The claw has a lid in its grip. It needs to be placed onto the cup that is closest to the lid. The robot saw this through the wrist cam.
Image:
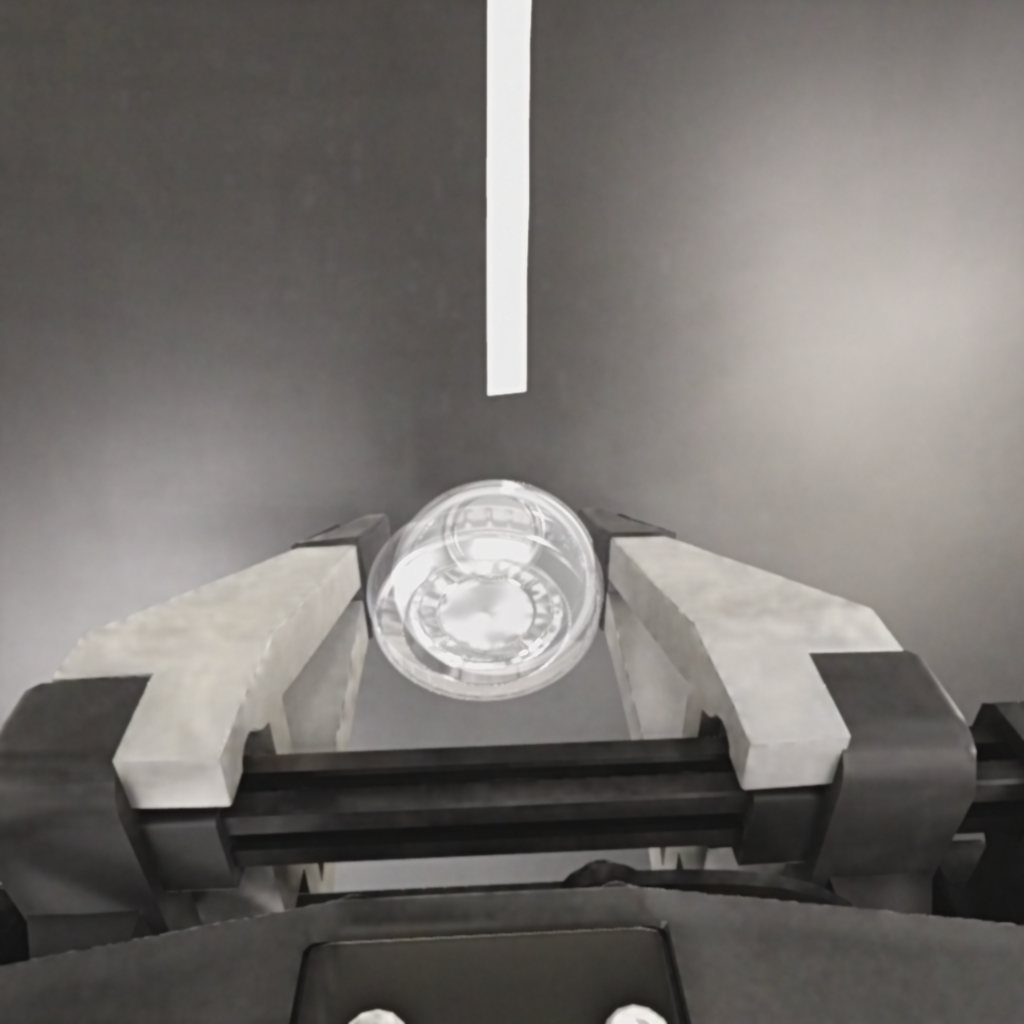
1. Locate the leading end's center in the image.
(486, 598)

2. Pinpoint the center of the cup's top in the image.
(496, 583)

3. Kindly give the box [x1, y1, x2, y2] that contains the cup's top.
[390, 481, 600, 677]

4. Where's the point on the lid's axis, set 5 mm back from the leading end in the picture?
(486, 615)

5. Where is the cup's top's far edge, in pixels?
(497, 677)

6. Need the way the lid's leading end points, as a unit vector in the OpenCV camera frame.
[-0.05, -0.54, 0.84]

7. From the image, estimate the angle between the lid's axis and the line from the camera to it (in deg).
40 degrees

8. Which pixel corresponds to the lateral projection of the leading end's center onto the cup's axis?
(496, 596)

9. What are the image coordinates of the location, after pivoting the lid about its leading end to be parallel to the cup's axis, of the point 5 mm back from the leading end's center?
(486, 608)

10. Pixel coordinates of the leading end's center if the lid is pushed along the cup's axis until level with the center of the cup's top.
(486, 585)

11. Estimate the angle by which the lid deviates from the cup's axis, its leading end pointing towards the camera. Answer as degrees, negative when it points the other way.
17

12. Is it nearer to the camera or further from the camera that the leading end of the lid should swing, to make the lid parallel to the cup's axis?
further

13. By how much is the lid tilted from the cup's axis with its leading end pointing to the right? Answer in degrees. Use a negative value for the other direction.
-1
